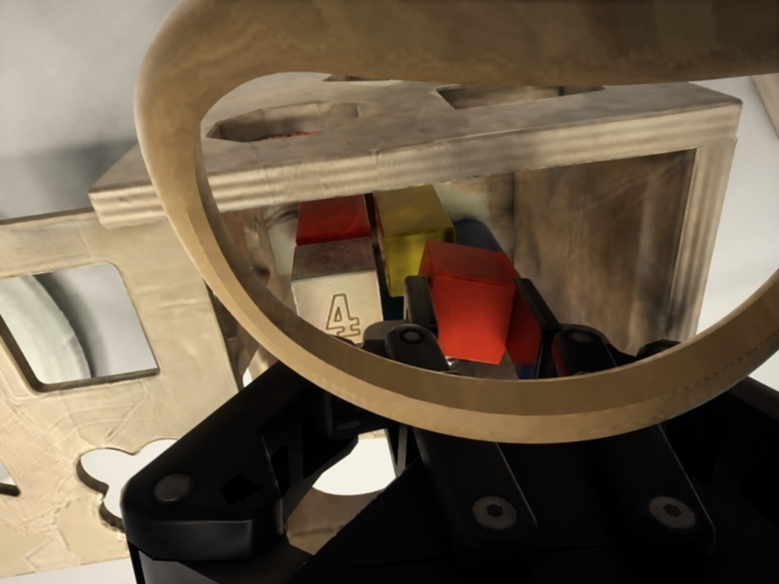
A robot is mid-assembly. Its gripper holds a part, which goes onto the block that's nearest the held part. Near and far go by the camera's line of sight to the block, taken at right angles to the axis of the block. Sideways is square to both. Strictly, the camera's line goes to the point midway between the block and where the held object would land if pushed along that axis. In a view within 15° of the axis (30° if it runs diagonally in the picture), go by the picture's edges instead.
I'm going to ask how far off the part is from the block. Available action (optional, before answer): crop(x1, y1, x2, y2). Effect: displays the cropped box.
crop(310, 130, 530, 350)
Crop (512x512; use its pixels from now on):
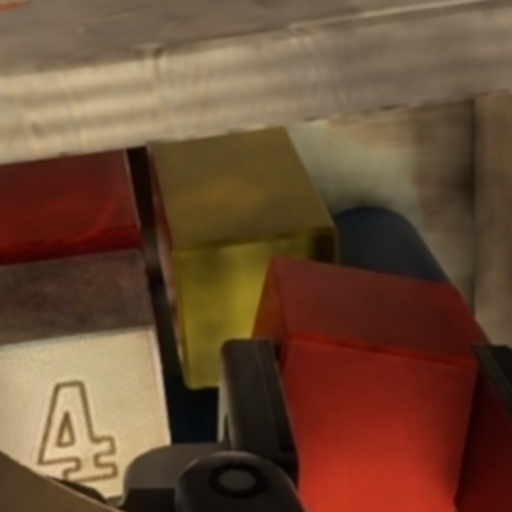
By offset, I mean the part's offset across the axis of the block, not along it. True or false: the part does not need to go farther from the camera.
False
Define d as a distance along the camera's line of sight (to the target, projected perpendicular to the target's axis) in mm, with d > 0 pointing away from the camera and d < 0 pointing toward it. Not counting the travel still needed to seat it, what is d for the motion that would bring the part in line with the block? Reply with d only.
2.4
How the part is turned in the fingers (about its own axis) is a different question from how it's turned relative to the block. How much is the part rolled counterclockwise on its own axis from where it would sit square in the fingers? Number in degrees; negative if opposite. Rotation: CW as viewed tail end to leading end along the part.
-8.8
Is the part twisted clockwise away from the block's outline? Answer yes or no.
Yes
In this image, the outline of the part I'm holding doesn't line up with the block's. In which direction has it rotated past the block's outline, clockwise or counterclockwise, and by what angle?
Clockwise, 16.0°.
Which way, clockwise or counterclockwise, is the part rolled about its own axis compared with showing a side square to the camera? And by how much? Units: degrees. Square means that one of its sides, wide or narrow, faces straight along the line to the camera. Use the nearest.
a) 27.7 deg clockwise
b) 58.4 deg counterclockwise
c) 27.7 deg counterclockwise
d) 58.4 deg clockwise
a
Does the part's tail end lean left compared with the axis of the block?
Yes
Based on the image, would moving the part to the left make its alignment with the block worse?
No
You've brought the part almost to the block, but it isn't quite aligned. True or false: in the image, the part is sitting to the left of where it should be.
False
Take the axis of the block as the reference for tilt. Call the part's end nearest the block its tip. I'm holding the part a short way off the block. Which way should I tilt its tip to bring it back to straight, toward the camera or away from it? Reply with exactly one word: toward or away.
toward
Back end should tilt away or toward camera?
away
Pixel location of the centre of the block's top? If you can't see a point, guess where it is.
(260, 312)
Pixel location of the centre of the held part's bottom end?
(341, 354)
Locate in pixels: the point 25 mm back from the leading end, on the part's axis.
(364, 438)
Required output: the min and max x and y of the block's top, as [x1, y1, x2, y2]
[170, 226, 344, 393]
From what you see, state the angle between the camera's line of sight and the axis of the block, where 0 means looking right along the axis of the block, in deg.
29.0 deg
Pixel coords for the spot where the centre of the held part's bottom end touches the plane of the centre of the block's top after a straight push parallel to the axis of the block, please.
(310, 280)
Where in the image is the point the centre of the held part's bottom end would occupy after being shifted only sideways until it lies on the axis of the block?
(285, 389)
